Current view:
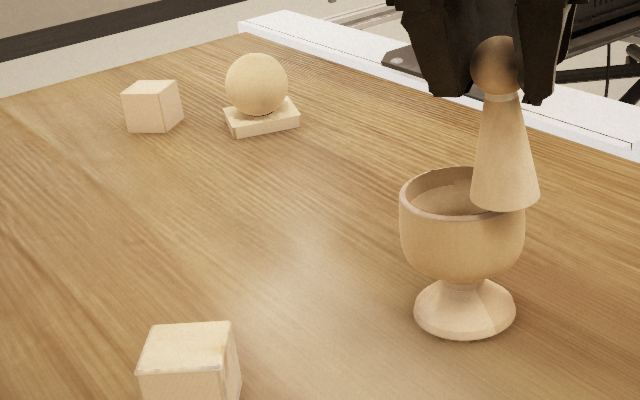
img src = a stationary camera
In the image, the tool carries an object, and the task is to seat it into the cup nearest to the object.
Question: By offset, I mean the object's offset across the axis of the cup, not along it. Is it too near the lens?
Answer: Yes
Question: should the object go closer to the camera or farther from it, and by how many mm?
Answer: farther from the camera, 15.4 mm
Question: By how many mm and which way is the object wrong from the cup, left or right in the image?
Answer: 16.2 mm right
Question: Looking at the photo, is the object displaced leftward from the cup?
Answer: No
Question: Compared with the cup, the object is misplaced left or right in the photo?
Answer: Right
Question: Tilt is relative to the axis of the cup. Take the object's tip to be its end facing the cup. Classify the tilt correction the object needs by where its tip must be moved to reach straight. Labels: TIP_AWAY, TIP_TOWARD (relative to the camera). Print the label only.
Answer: TIP_TOWARD
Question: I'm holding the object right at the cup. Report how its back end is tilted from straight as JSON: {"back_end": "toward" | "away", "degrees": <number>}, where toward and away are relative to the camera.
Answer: {"back_end": "toward", "degrees": 2}
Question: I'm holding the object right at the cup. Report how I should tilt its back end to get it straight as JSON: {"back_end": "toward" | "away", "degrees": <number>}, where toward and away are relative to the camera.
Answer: {"back_end": "away", "degrees": 2}
